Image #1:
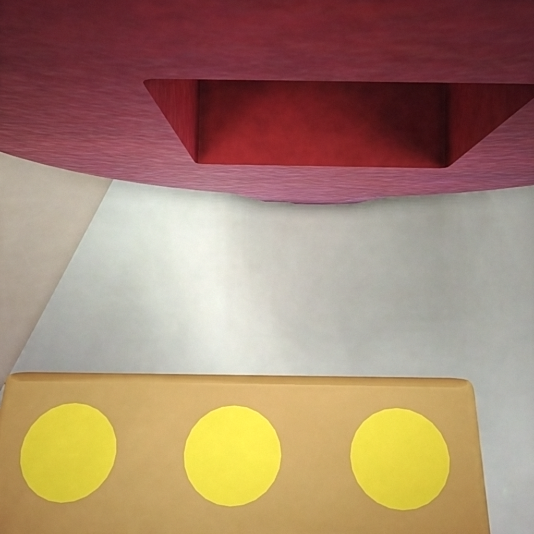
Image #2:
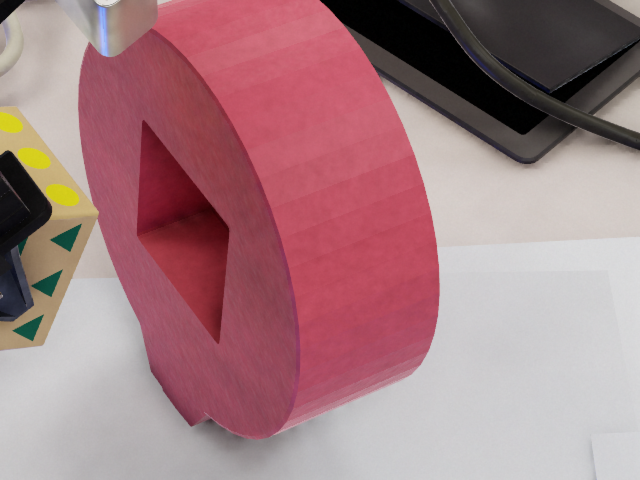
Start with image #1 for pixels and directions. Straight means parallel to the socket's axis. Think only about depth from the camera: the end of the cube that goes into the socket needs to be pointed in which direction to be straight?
Toward the camera
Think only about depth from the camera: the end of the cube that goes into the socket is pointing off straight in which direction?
Away from the camera
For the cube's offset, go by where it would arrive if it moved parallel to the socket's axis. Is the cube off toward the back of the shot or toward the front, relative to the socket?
Toward the front
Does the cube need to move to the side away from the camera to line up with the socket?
Yes
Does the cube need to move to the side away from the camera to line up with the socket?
Yes
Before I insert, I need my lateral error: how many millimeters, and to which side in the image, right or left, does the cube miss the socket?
12.8 mm, left
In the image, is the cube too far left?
Yes
